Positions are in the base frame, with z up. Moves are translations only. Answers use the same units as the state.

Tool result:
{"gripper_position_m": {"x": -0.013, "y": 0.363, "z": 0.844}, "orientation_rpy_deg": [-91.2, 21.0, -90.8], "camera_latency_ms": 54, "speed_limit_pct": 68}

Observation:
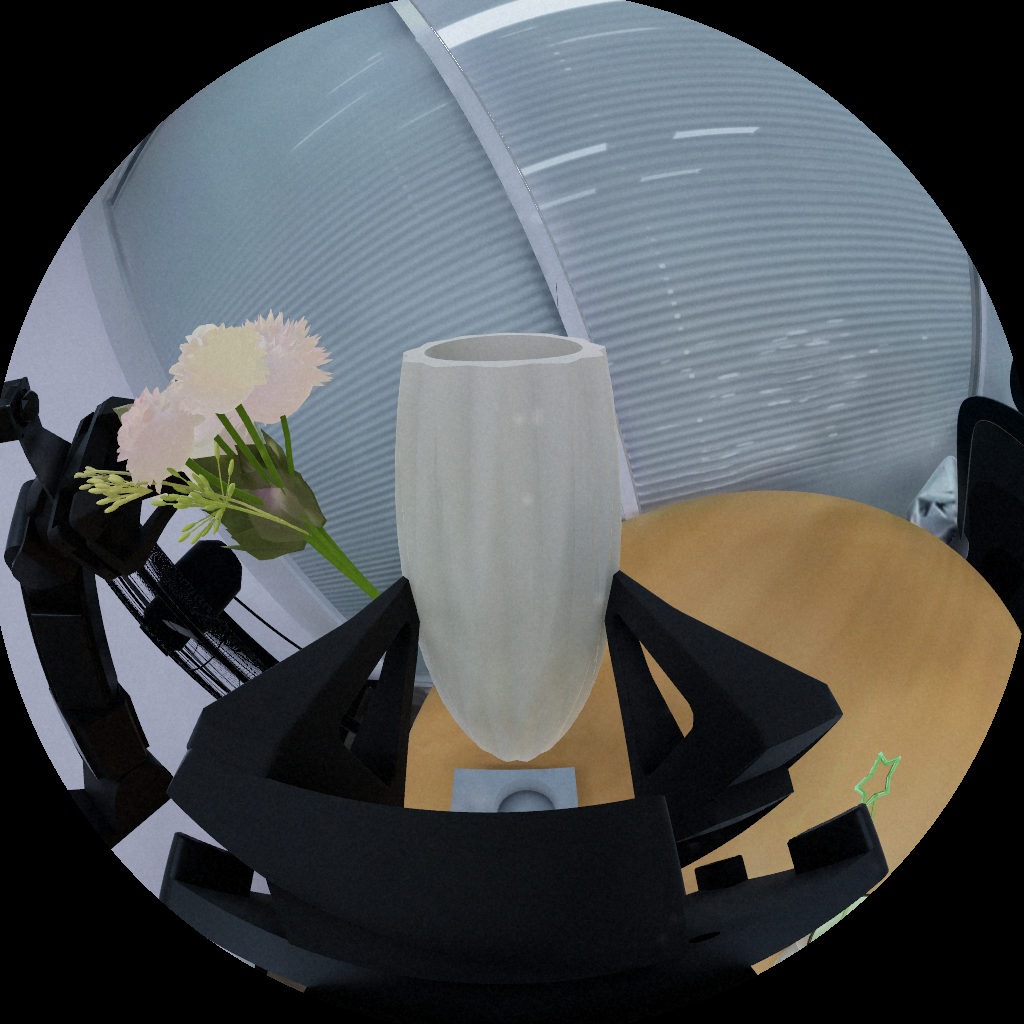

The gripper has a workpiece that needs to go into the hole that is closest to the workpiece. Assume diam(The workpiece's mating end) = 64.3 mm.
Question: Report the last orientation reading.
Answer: [-91.2, 21.0, -90.8]
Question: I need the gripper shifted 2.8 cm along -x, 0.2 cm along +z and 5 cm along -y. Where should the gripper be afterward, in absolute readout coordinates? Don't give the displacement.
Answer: {"x": -0.041, "y": 0.313, "z": 0.846}
